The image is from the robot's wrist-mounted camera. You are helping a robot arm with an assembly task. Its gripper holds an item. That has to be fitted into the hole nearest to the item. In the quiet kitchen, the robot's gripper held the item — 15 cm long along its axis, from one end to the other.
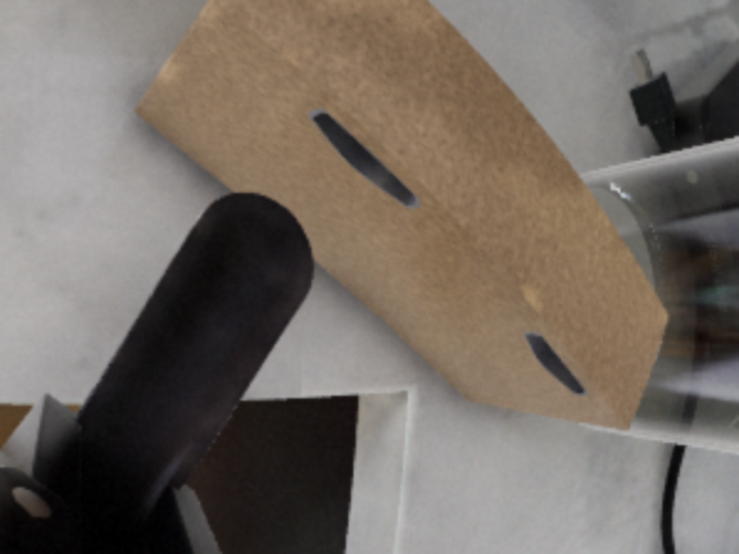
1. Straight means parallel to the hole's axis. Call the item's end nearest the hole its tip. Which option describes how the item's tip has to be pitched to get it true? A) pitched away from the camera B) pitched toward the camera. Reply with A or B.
B

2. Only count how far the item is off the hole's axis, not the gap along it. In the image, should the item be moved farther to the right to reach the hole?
Yes

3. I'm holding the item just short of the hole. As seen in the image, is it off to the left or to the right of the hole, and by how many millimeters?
To the left, 8.6 mm

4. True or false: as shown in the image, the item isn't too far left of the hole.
False

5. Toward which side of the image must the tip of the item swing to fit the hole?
Right

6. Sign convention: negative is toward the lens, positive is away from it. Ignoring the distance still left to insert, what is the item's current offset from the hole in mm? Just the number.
-5.0

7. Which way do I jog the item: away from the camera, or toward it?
away
